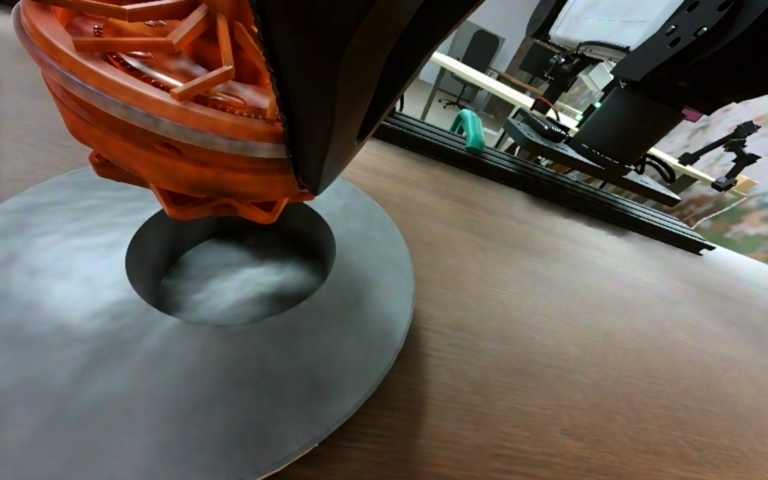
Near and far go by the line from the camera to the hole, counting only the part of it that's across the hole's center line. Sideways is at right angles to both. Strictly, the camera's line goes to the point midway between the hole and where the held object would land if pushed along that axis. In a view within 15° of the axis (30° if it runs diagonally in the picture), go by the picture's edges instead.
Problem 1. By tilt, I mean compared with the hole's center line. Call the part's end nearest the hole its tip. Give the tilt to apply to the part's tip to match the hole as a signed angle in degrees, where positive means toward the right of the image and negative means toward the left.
+6°

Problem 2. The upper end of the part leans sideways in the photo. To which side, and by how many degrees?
Right, 6°

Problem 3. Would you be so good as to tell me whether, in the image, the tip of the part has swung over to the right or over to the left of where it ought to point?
It has swung 6° over to the left.

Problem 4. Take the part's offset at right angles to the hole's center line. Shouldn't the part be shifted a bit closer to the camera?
Yes

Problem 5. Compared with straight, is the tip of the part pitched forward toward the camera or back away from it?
The tip is pitched back away from the camera.

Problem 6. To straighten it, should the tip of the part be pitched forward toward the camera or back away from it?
The tip should be pitched forward toward the camera.

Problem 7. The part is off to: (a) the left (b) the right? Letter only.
a
